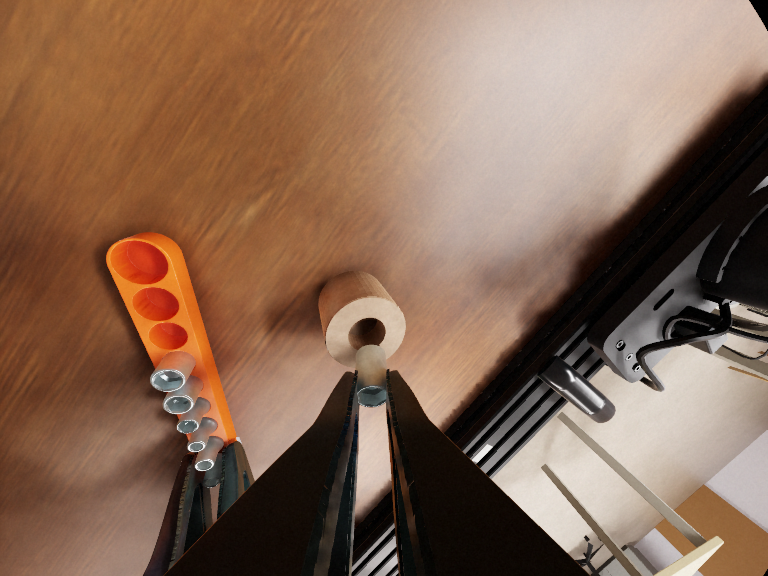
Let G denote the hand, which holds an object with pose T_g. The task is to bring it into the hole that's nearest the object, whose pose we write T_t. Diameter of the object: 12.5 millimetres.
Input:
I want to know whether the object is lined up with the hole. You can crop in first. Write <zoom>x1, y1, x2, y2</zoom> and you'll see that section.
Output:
<zoom>300, 300, 440, 440</zoom>
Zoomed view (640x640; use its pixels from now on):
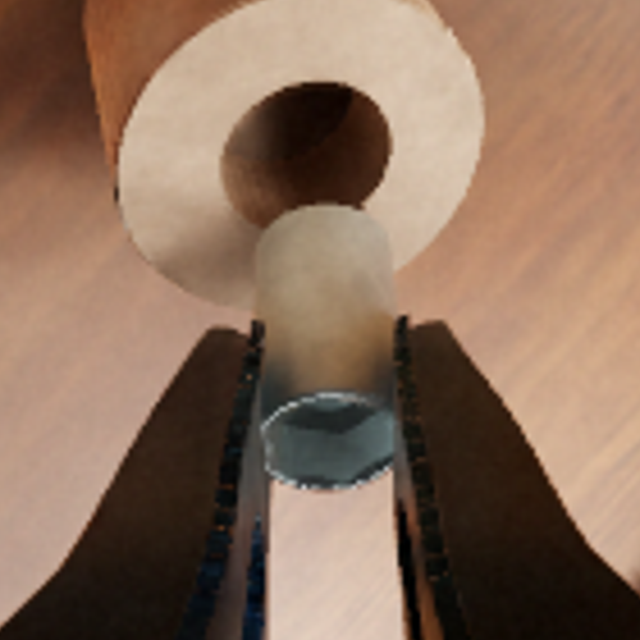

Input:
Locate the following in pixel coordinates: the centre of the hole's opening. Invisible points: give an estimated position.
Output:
[307, 158]

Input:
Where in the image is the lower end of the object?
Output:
[323, 250]

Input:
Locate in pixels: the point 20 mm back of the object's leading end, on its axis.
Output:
[331, 439]

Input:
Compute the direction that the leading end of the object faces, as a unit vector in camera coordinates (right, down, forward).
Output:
[-0.07, -0.51, 0.86]

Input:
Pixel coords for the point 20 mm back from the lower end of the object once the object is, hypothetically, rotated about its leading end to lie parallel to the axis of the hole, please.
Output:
[389, 408]

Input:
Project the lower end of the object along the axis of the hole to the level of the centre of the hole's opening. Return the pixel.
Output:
[314, 229]

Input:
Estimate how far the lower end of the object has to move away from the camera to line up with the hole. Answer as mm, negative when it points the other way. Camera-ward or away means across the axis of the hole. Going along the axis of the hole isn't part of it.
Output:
-7.7

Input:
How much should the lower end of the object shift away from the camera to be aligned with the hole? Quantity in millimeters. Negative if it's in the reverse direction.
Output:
-7.7

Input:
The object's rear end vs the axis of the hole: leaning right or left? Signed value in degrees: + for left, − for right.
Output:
+15

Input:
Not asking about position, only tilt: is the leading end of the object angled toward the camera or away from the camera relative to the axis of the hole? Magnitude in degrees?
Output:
Toward, 3 degrees

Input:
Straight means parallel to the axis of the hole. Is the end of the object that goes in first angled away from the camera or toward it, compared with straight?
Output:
toward
